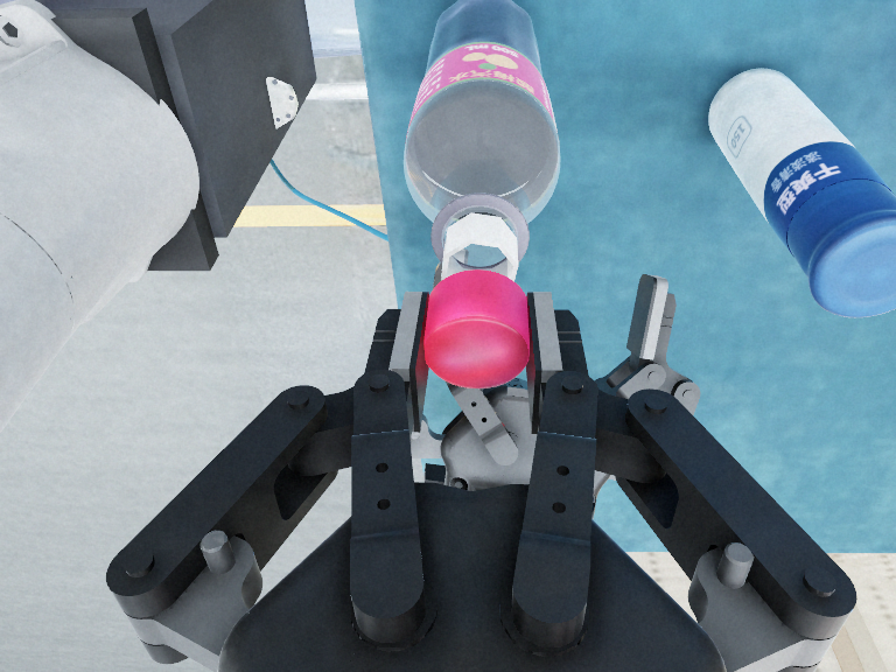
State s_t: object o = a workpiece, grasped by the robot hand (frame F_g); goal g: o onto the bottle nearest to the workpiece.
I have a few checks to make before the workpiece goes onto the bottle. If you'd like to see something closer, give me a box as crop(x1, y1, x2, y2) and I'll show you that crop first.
crop(380, 240, 560, 420)
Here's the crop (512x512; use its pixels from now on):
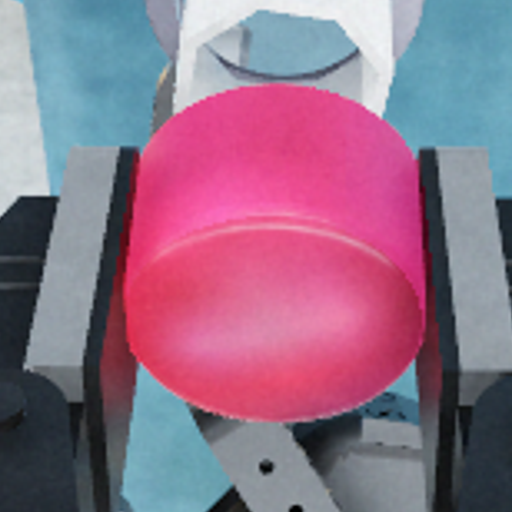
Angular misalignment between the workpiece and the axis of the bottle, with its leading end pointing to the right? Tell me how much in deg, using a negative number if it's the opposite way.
0.8
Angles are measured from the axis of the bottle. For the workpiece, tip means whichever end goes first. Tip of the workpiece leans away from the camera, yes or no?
No
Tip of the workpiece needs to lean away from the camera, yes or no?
Yes
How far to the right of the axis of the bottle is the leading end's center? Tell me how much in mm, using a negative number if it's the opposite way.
-0.1
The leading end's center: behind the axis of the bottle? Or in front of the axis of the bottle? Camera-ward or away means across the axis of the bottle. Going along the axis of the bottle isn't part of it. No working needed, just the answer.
behind
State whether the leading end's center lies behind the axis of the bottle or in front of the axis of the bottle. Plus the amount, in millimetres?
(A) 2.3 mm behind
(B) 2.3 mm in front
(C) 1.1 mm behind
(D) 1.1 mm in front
A
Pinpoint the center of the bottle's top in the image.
[281, 91]
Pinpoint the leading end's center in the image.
[278, 196]
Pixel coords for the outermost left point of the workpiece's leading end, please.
[134, 192]
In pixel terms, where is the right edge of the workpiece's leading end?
[422, 200]
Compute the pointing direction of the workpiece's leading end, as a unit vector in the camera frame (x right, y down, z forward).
[0.06, -0.70, 0.71]
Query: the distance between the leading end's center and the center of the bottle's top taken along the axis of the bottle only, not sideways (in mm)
15.9 mm
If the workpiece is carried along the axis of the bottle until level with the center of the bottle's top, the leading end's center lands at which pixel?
[280, 108]
